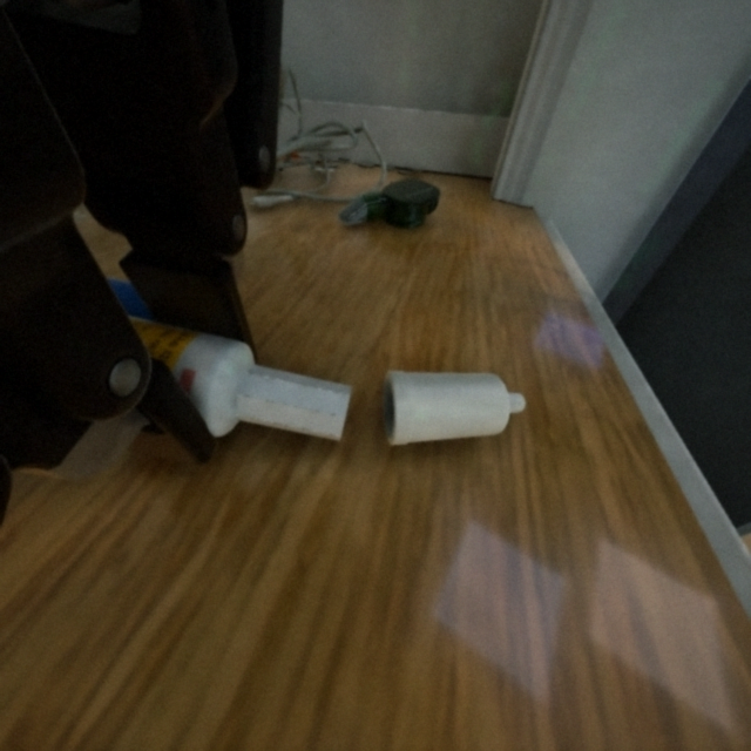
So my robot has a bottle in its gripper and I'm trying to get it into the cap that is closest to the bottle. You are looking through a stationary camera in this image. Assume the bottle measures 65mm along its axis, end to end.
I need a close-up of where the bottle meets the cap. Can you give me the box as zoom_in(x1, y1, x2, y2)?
zoom_in(160, 260, 470, 570)
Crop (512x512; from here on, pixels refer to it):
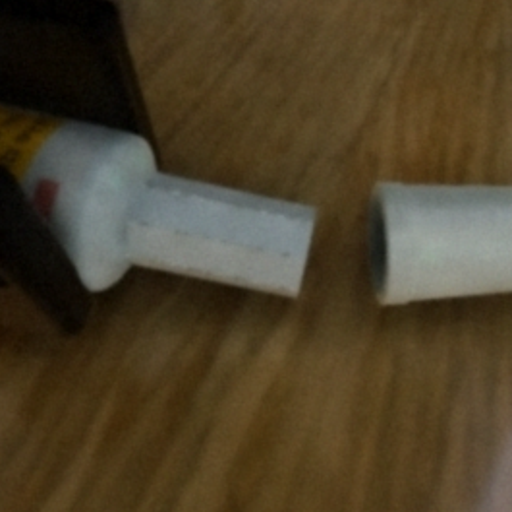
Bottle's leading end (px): (306, 253)
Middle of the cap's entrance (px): (377, 243)
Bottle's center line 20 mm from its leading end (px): (185, 226)
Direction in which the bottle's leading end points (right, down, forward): [0.97, 0.22, 0.08]
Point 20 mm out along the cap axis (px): (251, 248)
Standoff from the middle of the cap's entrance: 11 mm
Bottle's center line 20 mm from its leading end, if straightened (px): (181, 258)
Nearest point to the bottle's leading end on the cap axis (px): (307, 246)
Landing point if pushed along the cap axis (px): (374, 250)

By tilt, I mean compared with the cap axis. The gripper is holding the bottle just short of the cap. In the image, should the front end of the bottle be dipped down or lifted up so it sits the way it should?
up

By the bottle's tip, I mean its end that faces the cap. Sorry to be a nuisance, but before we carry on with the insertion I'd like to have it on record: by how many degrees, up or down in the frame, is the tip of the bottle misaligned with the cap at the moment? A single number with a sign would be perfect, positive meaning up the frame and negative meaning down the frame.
-14°
